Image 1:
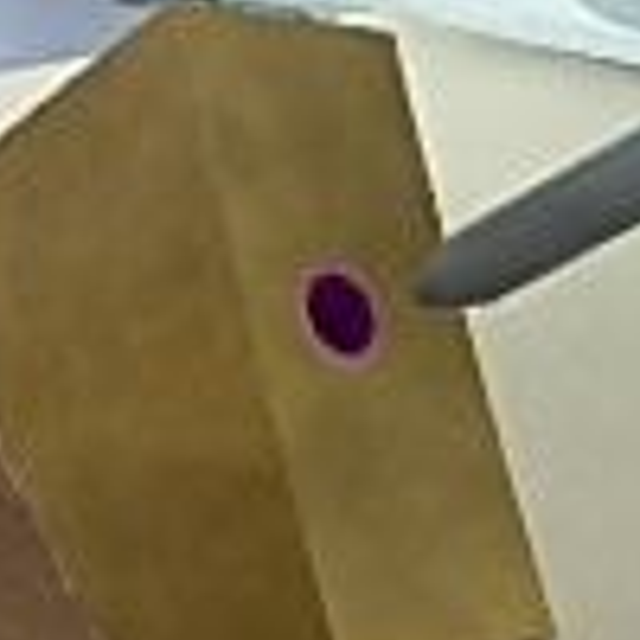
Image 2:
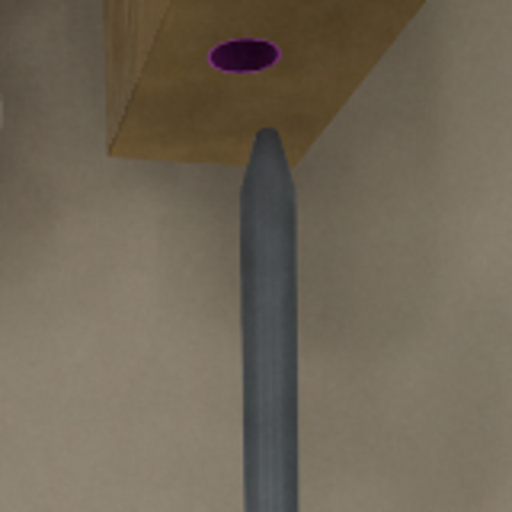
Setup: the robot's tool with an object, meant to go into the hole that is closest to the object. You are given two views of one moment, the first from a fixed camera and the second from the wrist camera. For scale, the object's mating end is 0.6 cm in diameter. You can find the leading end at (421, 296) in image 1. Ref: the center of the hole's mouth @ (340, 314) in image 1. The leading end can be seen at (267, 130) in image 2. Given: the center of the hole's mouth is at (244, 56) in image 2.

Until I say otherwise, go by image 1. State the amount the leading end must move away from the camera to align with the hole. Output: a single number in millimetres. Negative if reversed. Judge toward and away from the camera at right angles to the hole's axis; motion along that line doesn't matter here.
-2
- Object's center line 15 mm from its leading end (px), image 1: (561, 219)
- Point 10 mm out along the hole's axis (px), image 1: (426, 267)
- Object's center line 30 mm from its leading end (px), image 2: (270, 436)
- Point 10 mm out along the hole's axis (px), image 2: (244, 165)
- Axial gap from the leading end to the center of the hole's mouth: 6 mm
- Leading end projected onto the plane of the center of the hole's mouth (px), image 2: (267, 62)
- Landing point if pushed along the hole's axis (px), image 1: (368, 324)
